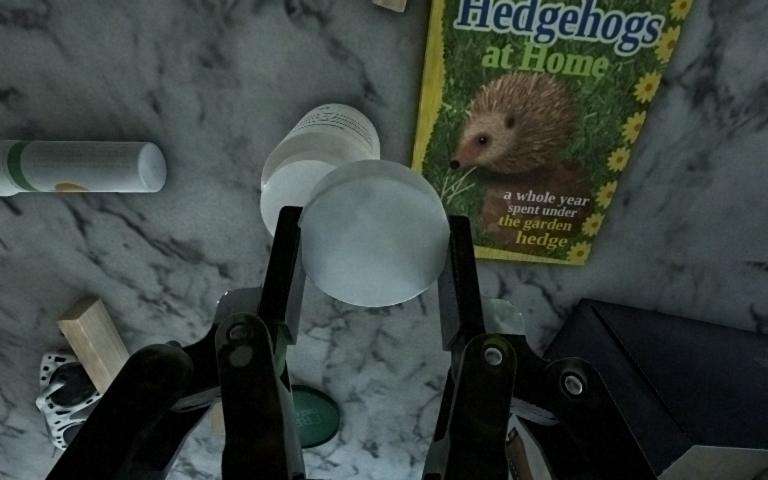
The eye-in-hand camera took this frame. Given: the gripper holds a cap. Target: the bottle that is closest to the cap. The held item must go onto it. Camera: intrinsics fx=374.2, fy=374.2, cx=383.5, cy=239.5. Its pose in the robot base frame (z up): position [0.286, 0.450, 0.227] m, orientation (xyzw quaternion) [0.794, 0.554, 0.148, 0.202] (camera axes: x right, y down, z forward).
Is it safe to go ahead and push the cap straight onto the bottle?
No. Tilt the cap's back end 2° closer to the camera, pivoting on its leading end. Shift the cap 21.9 mm left and 9.4 mm farther from the camera. Then guide it straight on.

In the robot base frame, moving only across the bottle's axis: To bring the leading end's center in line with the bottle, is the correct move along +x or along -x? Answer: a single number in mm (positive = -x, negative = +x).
4.2

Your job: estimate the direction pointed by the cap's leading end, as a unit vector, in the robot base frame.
[-0.04, 0.01, -1.00]

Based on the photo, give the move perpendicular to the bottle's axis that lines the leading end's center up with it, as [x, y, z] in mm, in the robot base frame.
[-4.2, -23.5, 0.0]
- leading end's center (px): [373, 227]
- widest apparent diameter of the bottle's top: 108 px
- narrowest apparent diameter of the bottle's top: 94 px
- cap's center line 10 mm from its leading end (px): [373, 243]
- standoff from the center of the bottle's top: 21.9 mm
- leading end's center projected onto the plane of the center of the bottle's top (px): [374, 201]
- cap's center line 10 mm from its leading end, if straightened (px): [373, 242]
